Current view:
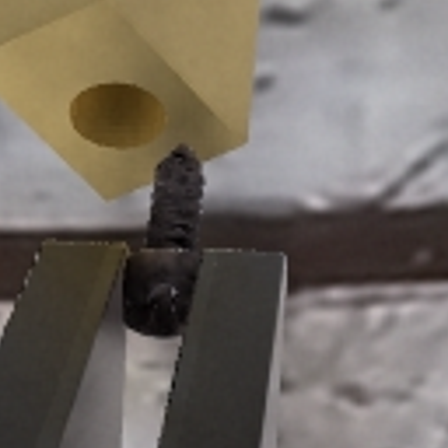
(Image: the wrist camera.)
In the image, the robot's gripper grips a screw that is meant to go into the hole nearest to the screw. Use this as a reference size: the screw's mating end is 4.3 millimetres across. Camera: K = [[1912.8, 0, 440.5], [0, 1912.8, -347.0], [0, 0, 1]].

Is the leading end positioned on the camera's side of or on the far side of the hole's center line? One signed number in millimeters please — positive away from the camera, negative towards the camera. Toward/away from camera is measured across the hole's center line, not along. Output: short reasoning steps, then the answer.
Leading end at (182, 148), hole at (117, 116)
Gap along the axis ≈ 1.0 mm
Pushed straight in, it lands at (183, 139)
Its miss has a component of 15.7 px away from the camera
Scale that way ≈ 7.9 px/mm
Offset = 15.7 / 7.9 = 2.0 mm
Final answer: 2.0
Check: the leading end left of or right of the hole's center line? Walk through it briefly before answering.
Leading end at (182, 148), hole at (117, 116)
Gap along the axis ≈ 1.0 mm
Pushed straight in, it lands at (183, 139)
Its miss has a component of 67.7 px right
Scale that way ≈ 11.74 px/mm
Offset = 67.7 / 11.74 = 5.8 mm
Final answer: Right
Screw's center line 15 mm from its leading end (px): (163, 295)
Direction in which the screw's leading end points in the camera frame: [-0.01, -0.56, 0.83]
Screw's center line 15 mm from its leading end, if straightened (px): (164, 296)
